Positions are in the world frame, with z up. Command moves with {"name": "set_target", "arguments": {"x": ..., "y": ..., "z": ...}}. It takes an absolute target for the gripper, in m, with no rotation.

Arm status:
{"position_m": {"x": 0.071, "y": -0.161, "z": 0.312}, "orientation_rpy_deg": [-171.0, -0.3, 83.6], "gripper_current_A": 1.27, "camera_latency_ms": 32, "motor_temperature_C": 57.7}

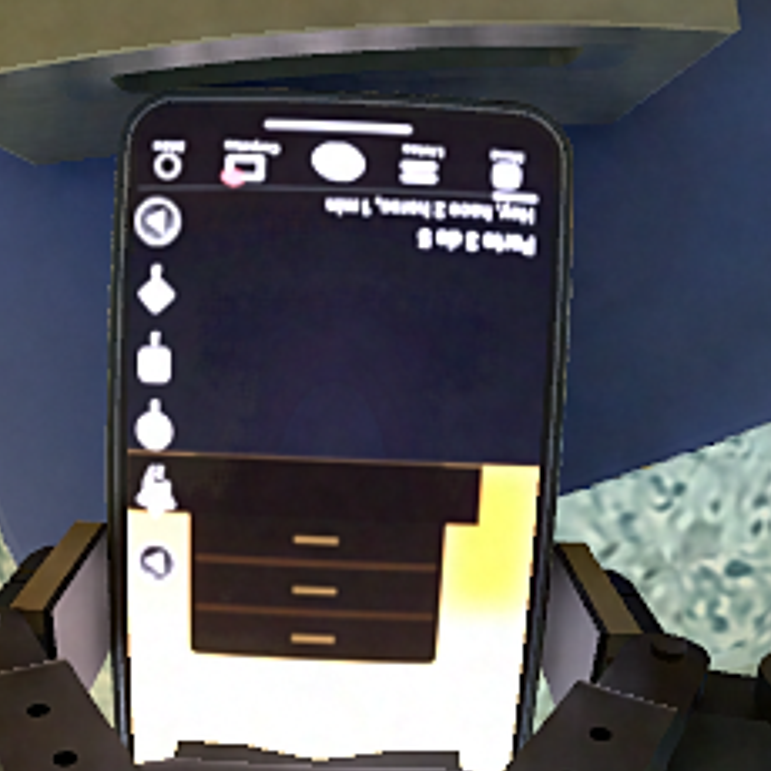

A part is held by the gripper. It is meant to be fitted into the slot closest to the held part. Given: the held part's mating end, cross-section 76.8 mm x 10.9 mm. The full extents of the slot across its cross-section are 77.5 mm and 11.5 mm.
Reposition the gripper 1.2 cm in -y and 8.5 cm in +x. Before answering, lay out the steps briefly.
Now at {"x": 0.071, "y": -0.161, "z": 0.312}
Move by {"x": 0.085, "y": -0.012, "z": 0.000}
x: 0.071 + 0.085 = 0.156
y: -0.161 - 0.012 = -0.173
z: 0.312 + 0.000 = 0.312
Final answer: {"name": "set_target", "arguments": {"x": 0.156, "y": -0.173, "z": 0.312}}
